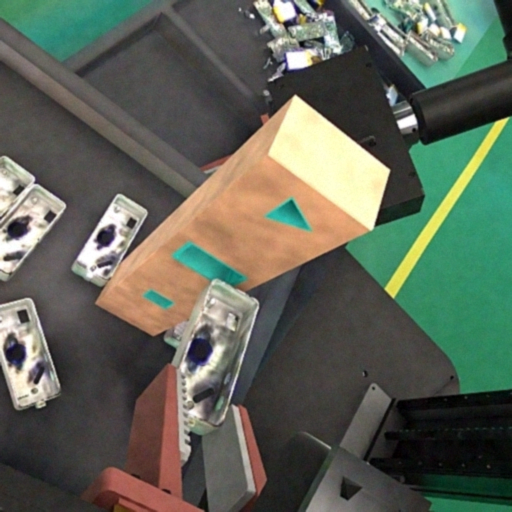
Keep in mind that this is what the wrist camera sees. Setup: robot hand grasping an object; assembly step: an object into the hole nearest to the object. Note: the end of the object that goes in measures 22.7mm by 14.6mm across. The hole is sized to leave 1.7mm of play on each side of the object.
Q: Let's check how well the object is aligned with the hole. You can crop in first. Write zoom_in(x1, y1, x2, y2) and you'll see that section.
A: zoom_in(90, 190, 400, 500)
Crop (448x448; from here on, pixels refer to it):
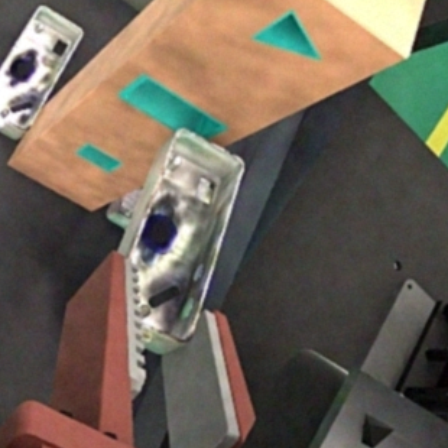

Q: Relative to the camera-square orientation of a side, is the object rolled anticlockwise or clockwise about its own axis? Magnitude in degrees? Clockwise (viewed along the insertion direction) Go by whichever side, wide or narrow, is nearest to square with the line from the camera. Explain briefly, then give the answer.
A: Across its leading end, its midline runs from x=174, y=133 to x=232, y=164
Square to the camera, that would run from x=171, y=138 to x=236, y=160
So it's rolled about 16° clockwise
Answer: 16° clockwise

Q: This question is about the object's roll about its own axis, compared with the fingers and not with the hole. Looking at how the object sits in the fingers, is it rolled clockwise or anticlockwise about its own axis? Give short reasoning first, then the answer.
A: Across its leading end, its midline runs from x=174, y=133 to x=232, y=164
Square in the fingers, that would run from x=177, y=131 to x=229, y=166
So it's rolled about 9° anticlockwise
Answer: Anticlockwise

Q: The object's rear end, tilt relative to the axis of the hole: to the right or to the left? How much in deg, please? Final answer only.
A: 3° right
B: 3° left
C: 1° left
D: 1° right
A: A

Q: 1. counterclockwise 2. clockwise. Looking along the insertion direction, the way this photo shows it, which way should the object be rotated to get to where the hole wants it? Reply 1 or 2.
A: 2

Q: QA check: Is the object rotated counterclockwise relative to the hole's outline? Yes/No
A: Yes

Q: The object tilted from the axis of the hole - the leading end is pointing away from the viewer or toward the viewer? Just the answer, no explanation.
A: Away

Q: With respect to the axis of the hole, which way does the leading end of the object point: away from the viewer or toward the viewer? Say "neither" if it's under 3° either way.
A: Away
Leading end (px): x=204, y=149
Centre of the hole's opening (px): x=171, y=111
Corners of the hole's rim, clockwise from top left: x=123, y=97, x=147, y=78, x=221, y=125, x=193, y=140
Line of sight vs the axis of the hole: 64°
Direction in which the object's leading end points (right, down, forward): [0.26, -0.76, 0.60]
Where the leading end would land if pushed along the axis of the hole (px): x=213, y=128
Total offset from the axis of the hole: 13.3 mm
